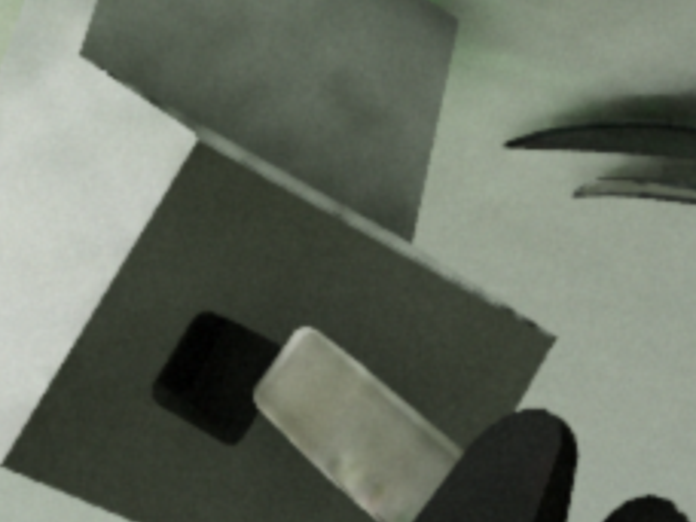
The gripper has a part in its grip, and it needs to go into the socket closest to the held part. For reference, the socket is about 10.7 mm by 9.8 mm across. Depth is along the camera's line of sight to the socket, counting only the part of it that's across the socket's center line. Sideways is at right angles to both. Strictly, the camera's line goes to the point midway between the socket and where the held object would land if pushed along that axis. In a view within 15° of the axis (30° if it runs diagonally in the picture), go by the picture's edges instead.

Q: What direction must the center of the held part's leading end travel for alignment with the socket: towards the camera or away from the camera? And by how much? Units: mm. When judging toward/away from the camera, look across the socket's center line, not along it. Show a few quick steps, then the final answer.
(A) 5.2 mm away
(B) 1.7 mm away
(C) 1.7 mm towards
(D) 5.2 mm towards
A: Leading end at (285, 366), socket at (219, 377)
Gap along the axis ≈ 14.8 mm
Pushed straight in, it lands at (214, 306)
Its miss has a component of 50.9 px towards the camera
Scale that way ≈ 9.88 px/mm
Offset = 50.9 / 9.88 = 5.2 mm
Answer: A

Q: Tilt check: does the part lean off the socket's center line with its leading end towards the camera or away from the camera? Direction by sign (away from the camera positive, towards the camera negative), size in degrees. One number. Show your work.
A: If it were straight, the part would be seen about 33° from end-on
It's seen about 32° from end-on
Its rear end leans 33 - 32 = 1° towards the camera, so its leading end points away from the camera
Answer: +1

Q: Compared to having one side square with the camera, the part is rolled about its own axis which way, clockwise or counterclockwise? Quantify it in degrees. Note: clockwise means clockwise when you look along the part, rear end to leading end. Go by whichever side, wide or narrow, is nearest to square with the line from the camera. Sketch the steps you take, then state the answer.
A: Across its leading end, its midline runs from (256, 405) to (313, 327)
Square to the camera, that would run from (253, 403) to (316, 329)
So it's rolled about 5° counterclockwise
Answer: 5° counterclockwise

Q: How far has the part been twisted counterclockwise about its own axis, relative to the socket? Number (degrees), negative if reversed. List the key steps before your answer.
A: Across its leading end, its midline runs from (256, 405) to (313, 327)
Matched to the socket, that would run from (260, 407) to (309, 325)
So it's rolled about 7° clockwise
Answer: -7
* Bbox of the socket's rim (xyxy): [152, 312, 285, 445]
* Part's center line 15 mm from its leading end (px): (366, 437)
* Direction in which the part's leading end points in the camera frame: [-0.51, -0.17, 0.85]
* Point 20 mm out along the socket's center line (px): (317, 468)
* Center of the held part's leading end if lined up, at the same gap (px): (289, 442)
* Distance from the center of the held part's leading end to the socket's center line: 6.7 mm
